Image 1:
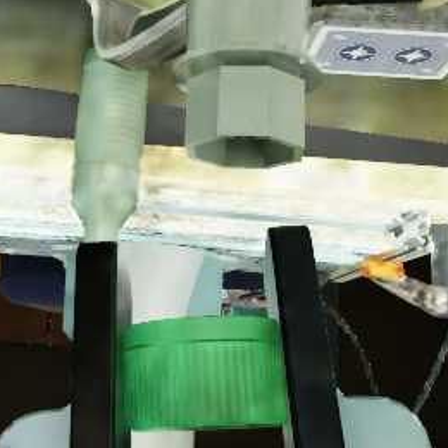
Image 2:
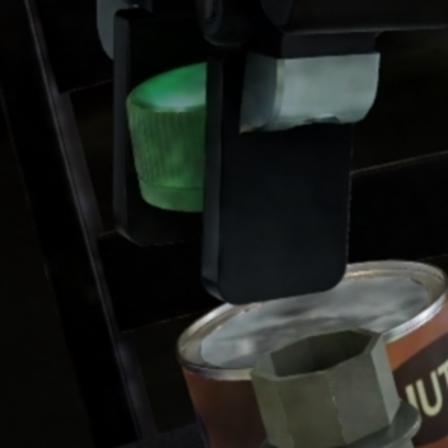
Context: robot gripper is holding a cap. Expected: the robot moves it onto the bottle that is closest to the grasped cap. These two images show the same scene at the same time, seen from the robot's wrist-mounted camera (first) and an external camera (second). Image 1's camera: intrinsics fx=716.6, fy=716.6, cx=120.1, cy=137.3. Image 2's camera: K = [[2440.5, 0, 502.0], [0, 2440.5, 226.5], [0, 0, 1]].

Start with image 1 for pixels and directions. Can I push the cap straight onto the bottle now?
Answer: Not yet. Tilt the cap's back end 7° left and 4° farther from the camera, pivoting on its leading end. Shift the cap 6.3 mm right and 4.0 mm closer to the camera. Then guide it straight on.
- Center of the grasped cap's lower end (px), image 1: (199, 326)
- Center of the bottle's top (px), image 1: (243, 153)
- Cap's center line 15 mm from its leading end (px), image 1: (207, 423)
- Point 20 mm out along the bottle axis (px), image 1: (240, 270)
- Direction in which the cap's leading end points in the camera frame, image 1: [-0.04, -0.93, 0.37]
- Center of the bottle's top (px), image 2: (315, 353)
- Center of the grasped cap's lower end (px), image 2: (226, 180)
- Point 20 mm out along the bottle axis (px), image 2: (283, 232)
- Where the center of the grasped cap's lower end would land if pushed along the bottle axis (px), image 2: (275, 355)
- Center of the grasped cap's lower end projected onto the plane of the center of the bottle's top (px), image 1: (207, 158)
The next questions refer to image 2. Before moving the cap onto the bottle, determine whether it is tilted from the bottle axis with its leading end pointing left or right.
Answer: Left
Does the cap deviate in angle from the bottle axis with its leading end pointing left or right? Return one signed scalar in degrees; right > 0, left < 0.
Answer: -6
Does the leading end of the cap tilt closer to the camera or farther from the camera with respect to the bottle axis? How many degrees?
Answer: Farther, 5°
